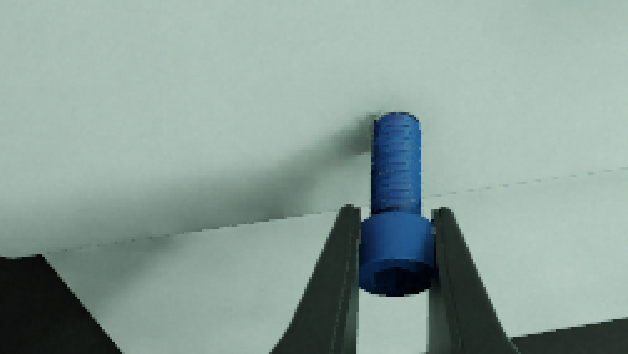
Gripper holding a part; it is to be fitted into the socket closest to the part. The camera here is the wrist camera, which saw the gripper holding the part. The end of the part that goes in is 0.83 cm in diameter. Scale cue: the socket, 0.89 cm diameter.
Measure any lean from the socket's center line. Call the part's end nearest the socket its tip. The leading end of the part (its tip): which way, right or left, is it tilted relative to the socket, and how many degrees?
Right, 9°
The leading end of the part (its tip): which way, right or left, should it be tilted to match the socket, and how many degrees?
Left, 9°
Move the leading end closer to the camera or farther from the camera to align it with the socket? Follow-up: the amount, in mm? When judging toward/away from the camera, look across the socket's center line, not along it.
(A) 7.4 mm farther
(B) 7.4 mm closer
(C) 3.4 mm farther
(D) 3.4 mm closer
C
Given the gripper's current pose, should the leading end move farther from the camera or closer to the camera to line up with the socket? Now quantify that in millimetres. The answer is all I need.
farther, 3.4 mm
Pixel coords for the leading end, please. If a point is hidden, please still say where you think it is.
[397, 128]
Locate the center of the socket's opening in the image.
[394, 130]
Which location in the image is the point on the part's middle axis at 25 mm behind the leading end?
[397, 259]
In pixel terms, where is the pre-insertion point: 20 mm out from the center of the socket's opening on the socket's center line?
[414, 224]
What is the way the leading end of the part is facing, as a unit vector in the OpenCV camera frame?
[-0.03, -0.82, 0.57]
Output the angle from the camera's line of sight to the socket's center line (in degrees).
50°
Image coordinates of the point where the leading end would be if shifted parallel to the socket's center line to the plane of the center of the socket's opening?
[394, 116]
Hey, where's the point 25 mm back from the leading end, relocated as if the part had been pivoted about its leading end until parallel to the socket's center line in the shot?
[424, 254]
